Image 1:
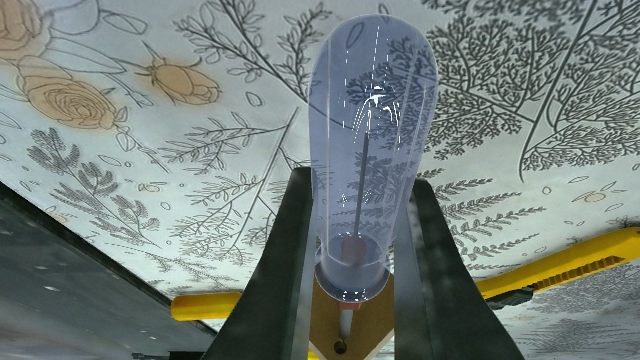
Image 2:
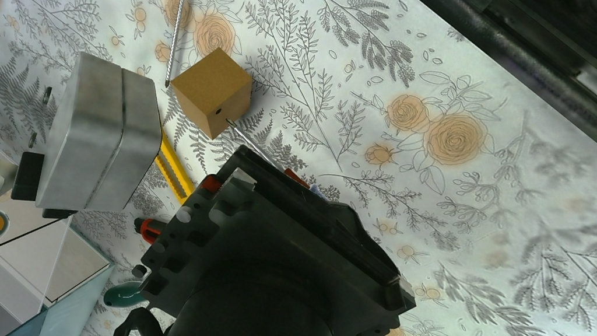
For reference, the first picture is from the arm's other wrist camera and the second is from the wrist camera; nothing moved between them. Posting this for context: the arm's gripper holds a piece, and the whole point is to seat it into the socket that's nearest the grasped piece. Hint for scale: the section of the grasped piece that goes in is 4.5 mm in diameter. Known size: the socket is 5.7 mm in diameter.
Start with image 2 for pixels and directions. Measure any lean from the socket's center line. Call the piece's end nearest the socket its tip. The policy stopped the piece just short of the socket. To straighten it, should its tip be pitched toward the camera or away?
Its tip should be pitched away from the camera.
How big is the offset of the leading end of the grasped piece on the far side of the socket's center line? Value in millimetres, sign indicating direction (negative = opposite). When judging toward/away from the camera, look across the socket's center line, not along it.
2.5
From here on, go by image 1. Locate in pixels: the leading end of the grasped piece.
[343, 339]
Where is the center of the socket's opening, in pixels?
[340, 347]
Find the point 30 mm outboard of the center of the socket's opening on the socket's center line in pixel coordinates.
[339, 333]
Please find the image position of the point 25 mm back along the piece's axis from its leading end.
[345, 322]
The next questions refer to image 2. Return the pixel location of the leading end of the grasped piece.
[225, 118]
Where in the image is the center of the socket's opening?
[218, 111]
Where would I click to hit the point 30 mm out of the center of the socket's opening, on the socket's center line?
[248, 139]
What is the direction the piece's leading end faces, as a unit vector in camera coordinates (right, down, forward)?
[-0.73, -0.68, -0.06]
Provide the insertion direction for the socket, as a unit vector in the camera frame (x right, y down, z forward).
[-0.73, -0.68, 0.01]
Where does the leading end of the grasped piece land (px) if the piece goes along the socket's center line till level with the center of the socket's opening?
[219, 112]
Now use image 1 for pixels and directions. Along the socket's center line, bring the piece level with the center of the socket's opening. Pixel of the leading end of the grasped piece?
[343, 342]
